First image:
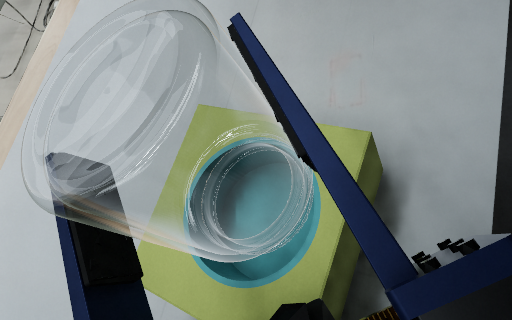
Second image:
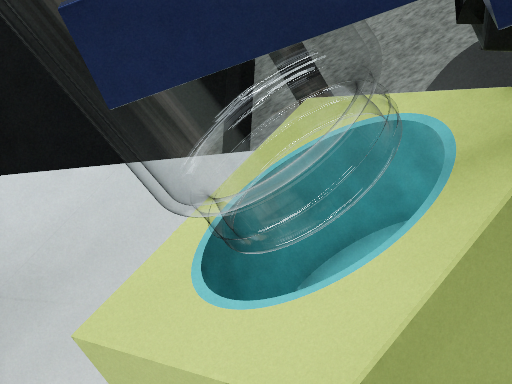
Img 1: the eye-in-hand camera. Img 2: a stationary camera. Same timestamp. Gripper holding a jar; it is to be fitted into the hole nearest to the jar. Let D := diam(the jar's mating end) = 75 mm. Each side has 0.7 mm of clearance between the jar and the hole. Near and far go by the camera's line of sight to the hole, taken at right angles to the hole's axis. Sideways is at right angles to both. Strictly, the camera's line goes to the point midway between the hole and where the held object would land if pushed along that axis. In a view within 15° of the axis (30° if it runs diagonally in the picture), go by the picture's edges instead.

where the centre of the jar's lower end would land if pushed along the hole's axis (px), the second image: [317, 187]
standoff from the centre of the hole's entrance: 3 mm
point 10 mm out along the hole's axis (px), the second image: [300, 177]
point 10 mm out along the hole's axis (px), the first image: [237, 202]
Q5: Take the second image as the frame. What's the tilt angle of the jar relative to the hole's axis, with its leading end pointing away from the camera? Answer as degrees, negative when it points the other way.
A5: -1
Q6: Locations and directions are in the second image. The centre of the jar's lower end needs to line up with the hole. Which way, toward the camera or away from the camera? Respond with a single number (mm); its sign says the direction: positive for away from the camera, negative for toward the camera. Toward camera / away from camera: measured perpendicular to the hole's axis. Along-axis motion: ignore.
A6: -10
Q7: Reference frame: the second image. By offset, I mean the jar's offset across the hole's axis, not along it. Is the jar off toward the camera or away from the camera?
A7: away from the camera
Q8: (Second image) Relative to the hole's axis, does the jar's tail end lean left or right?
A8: left
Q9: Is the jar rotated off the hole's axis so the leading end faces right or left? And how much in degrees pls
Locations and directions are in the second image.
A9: right, 5 degrees
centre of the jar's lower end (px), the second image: [312, 180]
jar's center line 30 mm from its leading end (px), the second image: [251, 100]
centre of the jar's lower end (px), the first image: [259, 196]
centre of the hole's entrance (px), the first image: [246, 207]
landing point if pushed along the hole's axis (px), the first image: [261, 198]
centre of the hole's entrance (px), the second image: [318, 204]
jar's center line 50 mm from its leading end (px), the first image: [206, 159]
